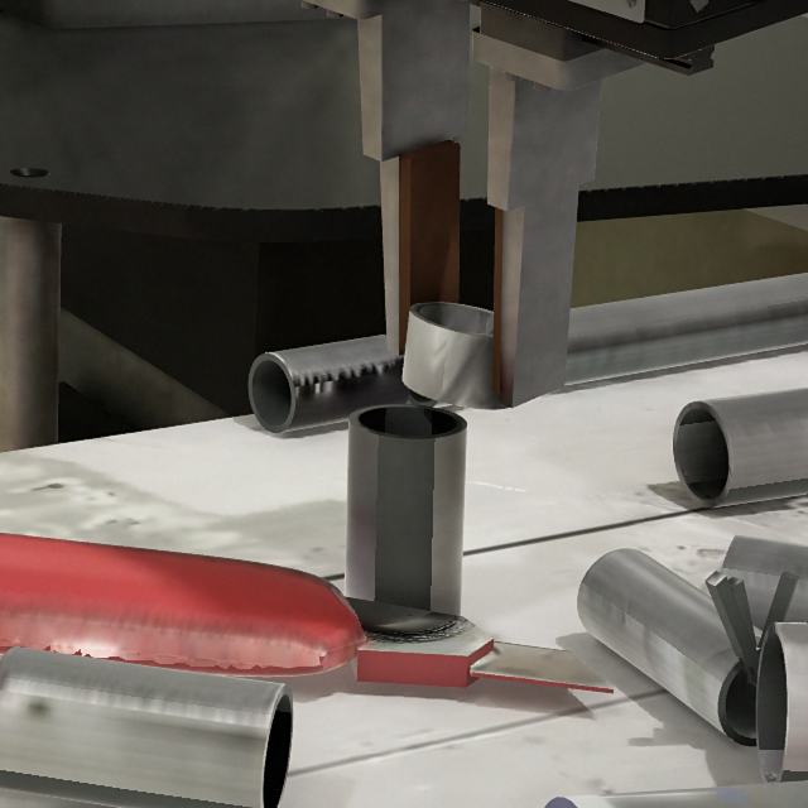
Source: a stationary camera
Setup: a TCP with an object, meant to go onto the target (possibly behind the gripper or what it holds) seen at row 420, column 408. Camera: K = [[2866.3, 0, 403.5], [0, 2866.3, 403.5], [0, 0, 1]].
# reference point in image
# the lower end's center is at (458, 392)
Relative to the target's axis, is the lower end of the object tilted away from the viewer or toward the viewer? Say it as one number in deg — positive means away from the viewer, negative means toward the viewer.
1
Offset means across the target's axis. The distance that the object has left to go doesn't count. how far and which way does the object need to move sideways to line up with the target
10.6 mm left
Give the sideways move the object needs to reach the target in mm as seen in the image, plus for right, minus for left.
-10.6 mm
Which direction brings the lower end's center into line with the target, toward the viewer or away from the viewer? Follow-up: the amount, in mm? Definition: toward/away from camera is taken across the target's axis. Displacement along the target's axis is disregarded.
Toward, 7.6 mm
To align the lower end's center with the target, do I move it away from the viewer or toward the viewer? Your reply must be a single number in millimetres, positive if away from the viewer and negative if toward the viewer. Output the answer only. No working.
-7.6
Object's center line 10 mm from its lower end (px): (465, 349)
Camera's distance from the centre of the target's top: 62.1 cm
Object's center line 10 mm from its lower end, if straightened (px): (460, 348)
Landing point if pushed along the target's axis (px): (457, 413)
